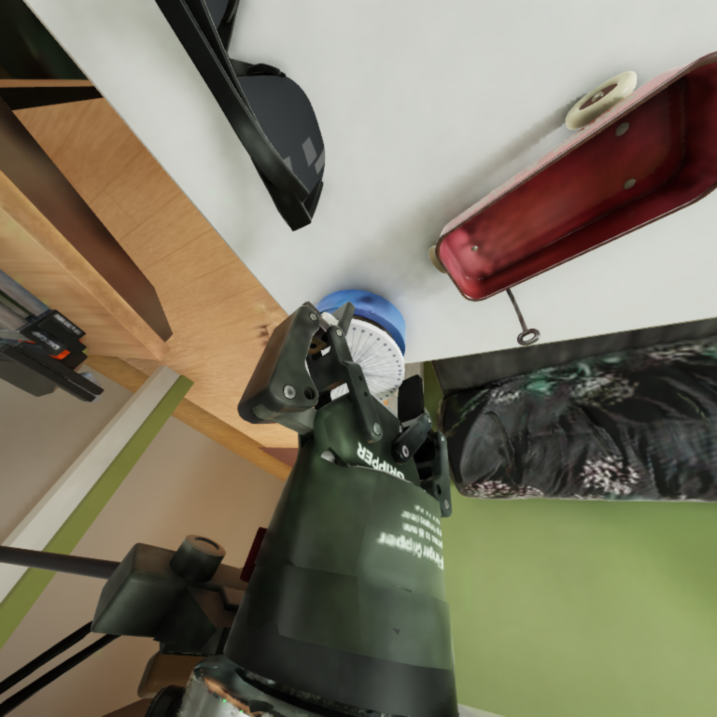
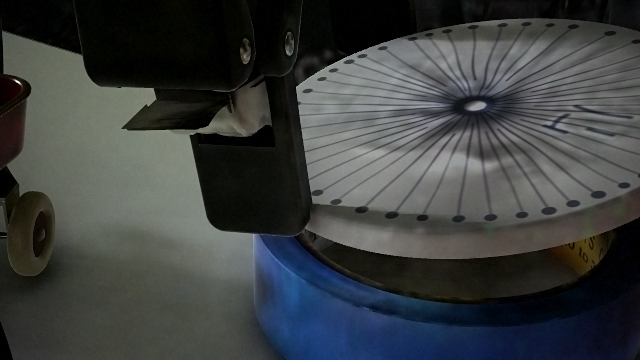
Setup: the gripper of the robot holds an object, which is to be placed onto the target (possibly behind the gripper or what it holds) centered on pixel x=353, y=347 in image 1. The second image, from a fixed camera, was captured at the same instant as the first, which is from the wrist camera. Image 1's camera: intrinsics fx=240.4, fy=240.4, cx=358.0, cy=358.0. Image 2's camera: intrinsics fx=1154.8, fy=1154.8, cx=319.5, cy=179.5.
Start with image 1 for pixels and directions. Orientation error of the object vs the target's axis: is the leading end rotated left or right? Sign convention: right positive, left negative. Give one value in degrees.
-2
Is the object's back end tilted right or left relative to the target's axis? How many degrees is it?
right, 2 deg
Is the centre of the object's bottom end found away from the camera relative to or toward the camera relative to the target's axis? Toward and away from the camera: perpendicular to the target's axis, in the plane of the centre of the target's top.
away
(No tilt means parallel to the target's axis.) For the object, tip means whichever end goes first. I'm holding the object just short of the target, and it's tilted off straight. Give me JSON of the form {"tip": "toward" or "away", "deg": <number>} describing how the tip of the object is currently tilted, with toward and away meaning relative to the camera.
{"tip": "away", "deg": 11}
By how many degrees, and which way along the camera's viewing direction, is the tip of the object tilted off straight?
11° away from the camera
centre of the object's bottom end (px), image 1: (347, 366)
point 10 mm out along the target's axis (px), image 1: (351, 355)
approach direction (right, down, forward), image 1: [0.18, -0.76, 0.62]
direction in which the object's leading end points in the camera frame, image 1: [0.11, -0.64, 0.76]
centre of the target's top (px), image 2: (453, 211)
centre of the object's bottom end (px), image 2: (483, 136)
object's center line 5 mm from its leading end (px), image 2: (481, 117)
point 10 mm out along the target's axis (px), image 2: (456, 173)
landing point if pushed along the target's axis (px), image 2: (476, 211)
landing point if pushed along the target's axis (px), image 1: (351, 350)
